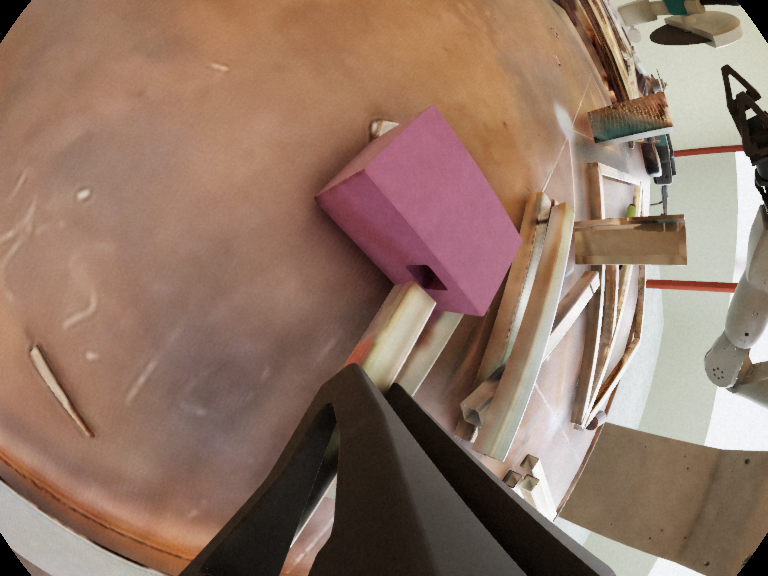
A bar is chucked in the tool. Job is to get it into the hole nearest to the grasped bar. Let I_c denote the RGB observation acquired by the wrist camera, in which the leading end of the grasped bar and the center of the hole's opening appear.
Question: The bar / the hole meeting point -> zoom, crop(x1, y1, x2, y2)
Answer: crop(300, 260, 460, 420)
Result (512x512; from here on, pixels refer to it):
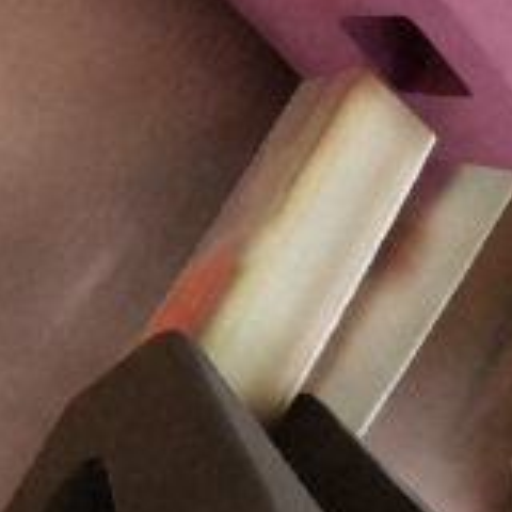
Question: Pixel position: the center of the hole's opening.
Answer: x=403, y=56
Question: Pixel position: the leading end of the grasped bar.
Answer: x=367, y=111
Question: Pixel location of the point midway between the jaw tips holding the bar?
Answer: x=197, y=403
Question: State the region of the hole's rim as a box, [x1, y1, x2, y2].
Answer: [331, 15, 477, 98]
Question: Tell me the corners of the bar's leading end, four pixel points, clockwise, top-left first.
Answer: x=297, y=83, x=364, y=65, x=440, y=140, x=369, y=151
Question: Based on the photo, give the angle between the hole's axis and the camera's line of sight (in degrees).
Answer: 65 deg
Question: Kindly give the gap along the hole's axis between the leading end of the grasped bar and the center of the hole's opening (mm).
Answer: 6.4 mm
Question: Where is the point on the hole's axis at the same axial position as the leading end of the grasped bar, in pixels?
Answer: x=371, y=103
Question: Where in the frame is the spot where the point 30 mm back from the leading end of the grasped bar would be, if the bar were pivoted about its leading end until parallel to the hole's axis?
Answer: x=203, y=346
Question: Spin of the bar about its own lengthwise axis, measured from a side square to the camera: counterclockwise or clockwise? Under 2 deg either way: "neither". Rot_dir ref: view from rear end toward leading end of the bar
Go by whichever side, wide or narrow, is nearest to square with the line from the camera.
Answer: Clockwise
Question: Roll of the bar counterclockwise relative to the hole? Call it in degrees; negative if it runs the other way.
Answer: +7
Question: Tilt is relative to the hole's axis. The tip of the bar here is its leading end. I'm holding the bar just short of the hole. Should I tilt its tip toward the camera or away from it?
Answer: Toward the camera.
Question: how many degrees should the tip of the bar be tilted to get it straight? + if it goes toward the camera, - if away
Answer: +7°
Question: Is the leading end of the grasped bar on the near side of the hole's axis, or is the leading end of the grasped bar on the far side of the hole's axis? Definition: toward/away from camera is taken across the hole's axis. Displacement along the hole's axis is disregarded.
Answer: Far side
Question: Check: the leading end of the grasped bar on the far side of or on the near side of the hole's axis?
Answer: Far side
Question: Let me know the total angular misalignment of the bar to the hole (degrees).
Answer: 8 deg
